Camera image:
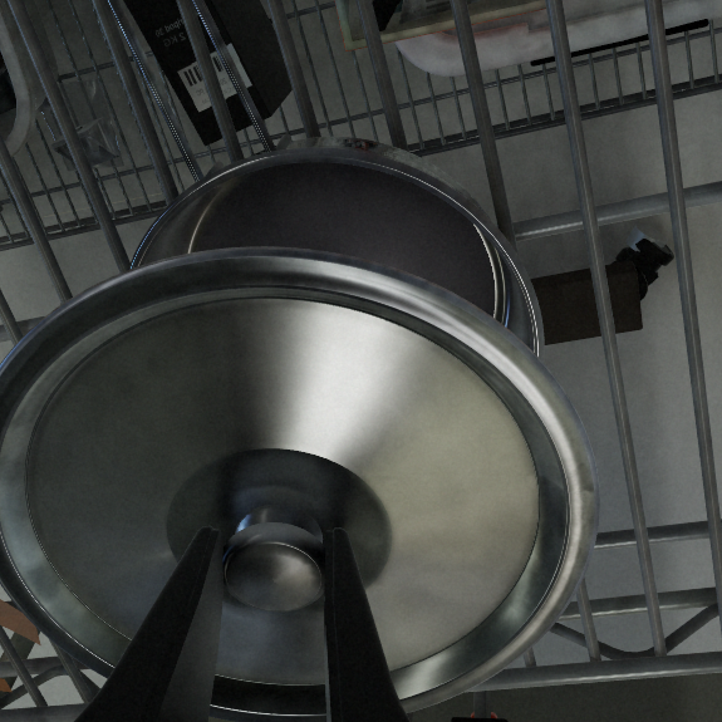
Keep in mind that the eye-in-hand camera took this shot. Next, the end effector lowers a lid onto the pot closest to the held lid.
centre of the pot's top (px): (325, 355)
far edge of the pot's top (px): (284, 513)
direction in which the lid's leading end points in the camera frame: [0.04, -0.48, 0.87]
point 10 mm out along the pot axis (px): (319, 379)
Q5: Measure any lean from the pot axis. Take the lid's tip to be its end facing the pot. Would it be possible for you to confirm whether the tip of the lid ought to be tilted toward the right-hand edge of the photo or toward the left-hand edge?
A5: It ought to be tilted toward the right-hand edge.
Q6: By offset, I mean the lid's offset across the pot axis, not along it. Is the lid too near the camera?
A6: Yes
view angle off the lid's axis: 44°
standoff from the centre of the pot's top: 63.2 mm
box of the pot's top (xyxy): [118, 151, 545, 521]
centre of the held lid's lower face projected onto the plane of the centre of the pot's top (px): (332, 323)
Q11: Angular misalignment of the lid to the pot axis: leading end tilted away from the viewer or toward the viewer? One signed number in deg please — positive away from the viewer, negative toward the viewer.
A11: -1
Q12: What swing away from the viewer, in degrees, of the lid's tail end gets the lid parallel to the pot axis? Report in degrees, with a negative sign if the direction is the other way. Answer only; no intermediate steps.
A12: -1
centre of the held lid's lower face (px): (281, 514)
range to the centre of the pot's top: 20.2 cm
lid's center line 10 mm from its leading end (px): (276, 561)
